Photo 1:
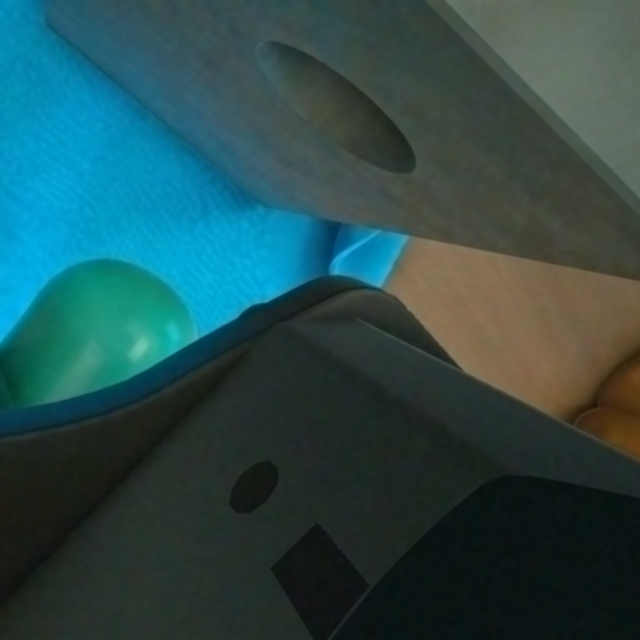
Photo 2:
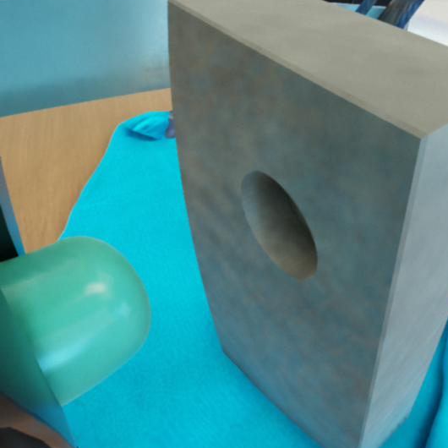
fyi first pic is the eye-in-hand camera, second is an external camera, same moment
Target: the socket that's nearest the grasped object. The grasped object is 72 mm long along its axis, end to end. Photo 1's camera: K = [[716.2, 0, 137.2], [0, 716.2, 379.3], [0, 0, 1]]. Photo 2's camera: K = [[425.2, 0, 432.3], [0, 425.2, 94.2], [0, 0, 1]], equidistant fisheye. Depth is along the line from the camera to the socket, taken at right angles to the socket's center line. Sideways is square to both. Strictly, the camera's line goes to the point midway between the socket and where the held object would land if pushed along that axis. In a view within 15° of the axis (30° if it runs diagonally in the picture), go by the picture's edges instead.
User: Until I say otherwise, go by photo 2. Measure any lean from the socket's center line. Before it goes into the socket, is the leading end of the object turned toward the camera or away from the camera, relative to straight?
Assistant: toward

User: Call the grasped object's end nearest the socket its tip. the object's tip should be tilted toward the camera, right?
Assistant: no

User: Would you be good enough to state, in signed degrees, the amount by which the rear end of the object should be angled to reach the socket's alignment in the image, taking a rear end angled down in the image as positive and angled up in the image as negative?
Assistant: +8°

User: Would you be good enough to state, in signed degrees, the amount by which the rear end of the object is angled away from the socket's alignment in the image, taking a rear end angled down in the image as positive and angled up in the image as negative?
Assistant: -8°

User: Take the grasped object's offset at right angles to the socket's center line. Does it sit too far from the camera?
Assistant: Yes.

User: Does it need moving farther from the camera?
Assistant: No.

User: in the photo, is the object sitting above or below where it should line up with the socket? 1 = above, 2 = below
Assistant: 1

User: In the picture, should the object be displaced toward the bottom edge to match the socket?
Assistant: Yes
